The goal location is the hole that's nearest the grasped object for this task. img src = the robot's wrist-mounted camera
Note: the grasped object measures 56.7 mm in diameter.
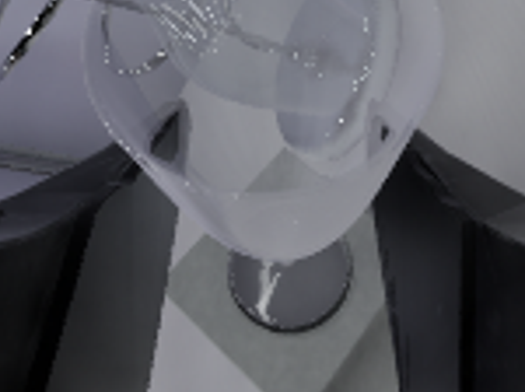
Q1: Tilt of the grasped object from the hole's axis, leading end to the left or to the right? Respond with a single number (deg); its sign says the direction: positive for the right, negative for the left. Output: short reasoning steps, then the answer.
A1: Leading end at (287, 260)
50 mm back along its center line: (285, 238)
If it were straight, that would be at (287, 229)
The difference has a component of 1.4 px to the left
At about 2.54 px/mm, that's 1.4 / 2.54 = 0.6 mm
Its back end leans asin(0.6 / 50) = 1° that way, so its leading end points to the right
So: 1
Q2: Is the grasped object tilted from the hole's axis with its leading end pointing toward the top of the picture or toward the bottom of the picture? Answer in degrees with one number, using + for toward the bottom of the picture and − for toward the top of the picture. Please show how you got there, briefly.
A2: Leading end at (287, 260)
50 mm back along its center line: (285, 238)
If it were straight, that would be at (287, 229)
The difference has a component of 8.6 px toward the bottom of the picture
At about 2.56 px/mm, that's 8.6 / 2.56 = 3.4 mm
Its back end leans asin(3.4 / 50) = 4° that way, so its leading end points toward the top of the picture
So: -4
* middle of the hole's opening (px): (289, 265)
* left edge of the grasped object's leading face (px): (227, 260)
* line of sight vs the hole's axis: 13°
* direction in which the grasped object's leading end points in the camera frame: [0.01, 0.50, 0.87]
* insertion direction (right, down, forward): [0.00, 0.55, 0.83]
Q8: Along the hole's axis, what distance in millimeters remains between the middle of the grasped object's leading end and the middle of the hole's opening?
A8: Hard to tell from nearly end-on: probably 0 to 23 mm. A side view would help.
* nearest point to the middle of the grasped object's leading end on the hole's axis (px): (289, 263)
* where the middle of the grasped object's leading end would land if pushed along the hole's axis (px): (287, 262)
